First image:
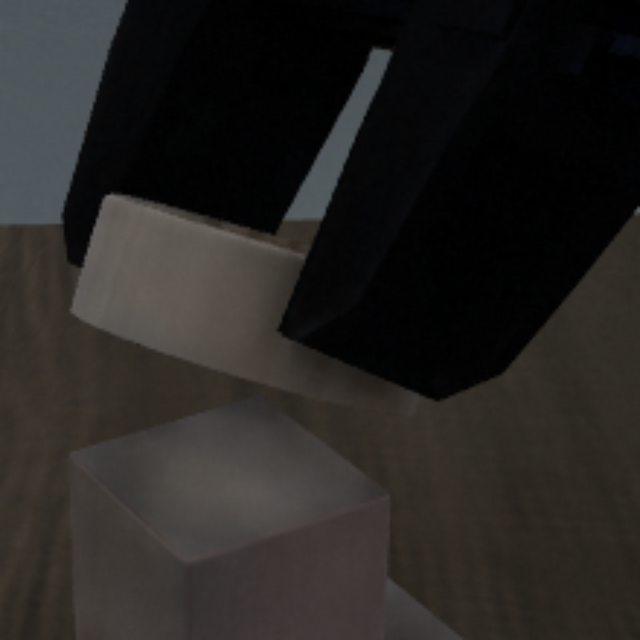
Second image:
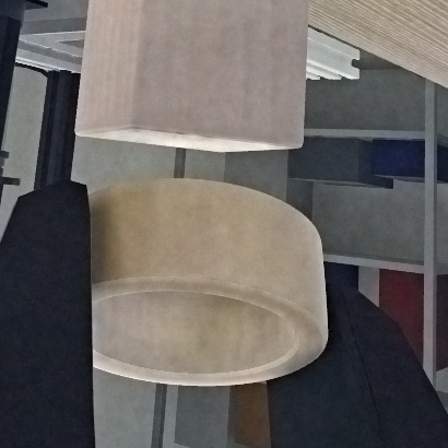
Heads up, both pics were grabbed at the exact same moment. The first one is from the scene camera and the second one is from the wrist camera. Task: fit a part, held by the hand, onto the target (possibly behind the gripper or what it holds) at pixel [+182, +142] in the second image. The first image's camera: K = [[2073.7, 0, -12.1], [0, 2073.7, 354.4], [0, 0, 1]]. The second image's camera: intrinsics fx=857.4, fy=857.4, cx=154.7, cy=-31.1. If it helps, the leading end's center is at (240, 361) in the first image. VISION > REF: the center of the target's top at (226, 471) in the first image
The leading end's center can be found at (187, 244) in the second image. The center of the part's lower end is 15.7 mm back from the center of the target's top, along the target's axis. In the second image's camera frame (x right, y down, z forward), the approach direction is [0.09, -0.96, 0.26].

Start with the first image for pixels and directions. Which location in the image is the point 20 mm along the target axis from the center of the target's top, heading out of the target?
(226, 324)

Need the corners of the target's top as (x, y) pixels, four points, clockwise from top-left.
(63, 450), (262, 391), (397, 492), (185, 563)

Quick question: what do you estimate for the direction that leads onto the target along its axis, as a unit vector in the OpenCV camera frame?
[0.05, 0.88, 0.47]

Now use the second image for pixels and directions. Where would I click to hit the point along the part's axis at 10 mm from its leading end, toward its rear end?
(184, 307)

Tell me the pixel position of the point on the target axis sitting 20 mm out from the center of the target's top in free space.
(172, 271)

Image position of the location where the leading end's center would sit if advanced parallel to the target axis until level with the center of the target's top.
(195, 143)

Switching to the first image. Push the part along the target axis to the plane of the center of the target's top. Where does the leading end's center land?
(240, 476)

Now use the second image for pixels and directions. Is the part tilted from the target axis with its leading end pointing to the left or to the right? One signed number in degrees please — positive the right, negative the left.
-1.7

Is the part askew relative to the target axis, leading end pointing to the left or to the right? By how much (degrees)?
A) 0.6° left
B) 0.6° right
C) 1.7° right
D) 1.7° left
D

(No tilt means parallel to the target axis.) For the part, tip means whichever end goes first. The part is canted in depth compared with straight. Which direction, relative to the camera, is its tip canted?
Away from the camera

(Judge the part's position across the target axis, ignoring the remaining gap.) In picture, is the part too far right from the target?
Yes

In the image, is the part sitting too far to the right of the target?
Yes

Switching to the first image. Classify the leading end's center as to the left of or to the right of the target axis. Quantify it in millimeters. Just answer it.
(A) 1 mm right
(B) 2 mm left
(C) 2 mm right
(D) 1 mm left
C

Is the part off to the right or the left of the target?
It's off to the right.
